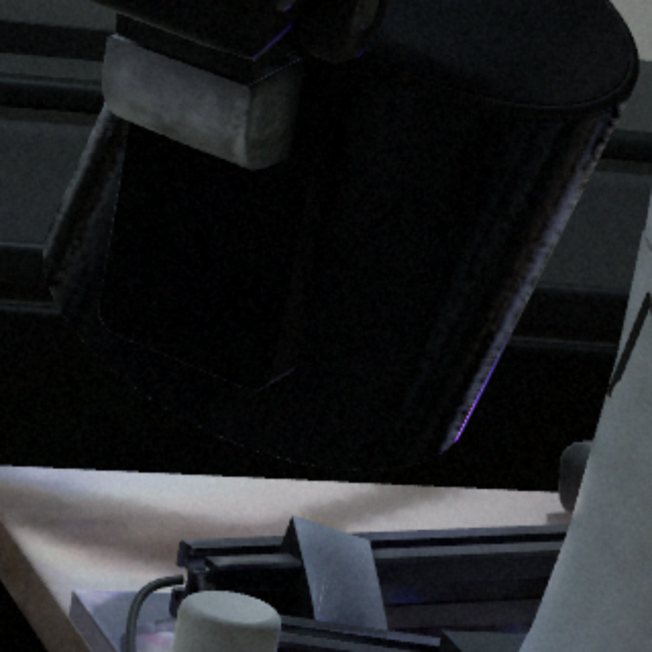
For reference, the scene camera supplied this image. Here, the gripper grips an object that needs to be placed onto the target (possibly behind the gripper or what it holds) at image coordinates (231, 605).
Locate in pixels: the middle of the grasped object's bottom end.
[258, 325]
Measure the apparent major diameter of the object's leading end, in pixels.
459
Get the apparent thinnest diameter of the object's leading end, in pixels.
223
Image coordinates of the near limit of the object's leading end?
[223, 439]
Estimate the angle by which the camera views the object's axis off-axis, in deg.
61
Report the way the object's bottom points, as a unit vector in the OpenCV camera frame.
[-0.36, 0.77, 0.53]
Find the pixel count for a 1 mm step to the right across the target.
8.7
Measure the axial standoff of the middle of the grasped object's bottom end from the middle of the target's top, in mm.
33
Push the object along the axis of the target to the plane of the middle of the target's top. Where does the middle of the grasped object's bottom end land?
[212, 599]
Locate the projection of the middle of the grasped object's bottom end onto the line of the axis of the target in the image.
[277, 331]
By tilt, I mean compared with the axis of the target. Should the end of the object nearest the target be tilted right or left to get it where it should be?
right
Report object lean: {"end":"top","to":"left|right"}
{"end":"top","to":"right"}
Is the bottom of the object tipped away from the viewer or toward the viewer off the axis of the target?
away
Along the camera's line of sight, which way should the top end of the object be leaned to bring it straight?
Away from the camera
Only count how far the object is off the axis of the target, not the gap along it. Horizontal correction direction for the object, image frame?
right
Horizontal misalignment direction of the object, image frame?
left
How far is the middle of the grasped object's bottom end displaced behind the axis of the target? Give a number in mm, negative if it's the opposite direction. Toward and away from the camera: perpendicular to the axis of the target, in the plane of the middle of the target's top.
1
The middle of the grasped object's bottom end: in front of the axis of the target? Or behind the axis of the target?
behind
